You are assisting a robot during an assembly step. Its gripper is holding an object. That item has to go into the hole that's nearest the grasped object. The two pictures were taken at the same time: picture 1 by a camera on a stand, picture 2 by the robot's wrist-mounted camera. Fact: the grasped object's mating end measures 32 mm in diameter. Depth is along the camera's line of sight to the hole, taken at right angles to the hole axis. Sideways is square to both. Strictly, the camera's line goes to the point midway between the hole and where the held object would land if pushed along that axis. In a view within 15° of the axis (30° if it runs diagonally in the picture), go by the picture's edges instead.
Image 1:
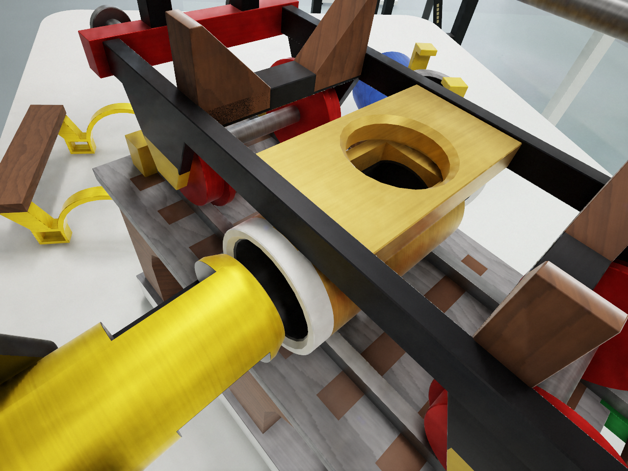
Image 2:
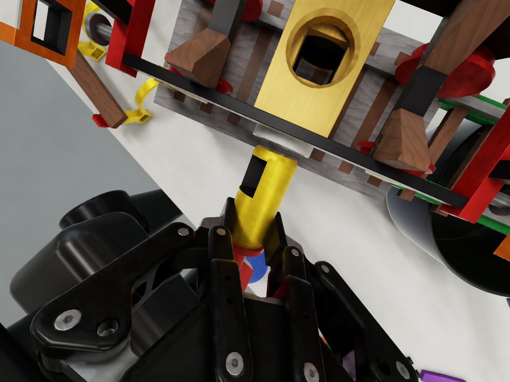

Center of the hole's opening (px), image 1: (265, 293)
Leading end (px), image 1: (250, 298)
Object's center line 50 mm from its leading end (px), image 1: (57, 440)
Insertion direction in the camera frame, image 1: [0.73, -0.47, 0.50]
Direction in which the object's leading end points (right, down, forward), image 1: [0.71, -0.51, 0.48]
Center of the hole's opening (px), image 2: (280, 145)
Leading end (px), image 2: (277, 152)
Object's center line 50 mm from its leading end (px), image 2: (251, 216)
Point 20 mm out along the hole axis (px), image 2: (268, 172)
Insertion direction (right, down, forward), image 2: [0.39, -0.89, -0.24]
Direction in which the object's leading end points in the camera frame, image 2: [0.36, -0.89, -0.27]
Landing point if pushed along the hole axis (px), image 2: (280, 145)
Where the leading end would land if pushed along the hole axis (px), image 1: (265, 288)

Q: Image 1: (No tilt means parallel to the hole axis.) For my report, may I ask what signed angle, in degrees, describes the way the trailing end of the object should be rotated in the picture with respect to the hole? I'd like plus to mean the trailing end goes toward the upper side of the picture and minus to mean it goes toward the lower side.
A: +2°

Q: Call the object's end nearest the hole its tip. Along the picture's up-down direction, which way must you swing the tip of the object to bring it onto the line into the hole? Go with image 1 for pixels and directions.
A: Downward

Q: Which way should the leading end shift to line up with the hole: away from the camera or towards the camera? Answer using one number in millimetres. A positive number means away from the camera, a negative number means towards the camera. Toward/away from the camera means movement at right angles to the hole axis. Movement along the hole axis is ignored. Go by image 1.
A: 2

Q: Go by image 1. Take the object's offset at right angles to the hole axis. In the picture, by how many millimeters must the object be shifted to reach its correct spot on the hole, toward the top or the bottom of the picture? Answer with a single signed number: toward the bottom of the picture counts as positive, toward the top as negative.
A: +1 mm

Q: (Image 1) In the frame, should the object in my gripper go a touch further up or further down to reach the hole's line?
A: down

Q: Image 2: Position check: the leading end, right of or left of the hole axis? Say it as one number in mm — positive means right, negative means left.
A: 0

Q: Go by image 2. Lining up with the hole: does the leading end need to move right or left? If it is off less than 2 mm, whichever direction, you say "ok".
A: ok

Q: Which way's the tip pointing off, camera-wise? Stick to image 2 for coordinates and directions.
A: Toward the camera.

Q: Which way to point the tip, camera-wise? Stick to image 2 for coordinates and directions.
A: Away from the camera.

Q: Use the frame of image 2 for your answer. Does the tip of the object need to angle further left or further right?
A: Further right
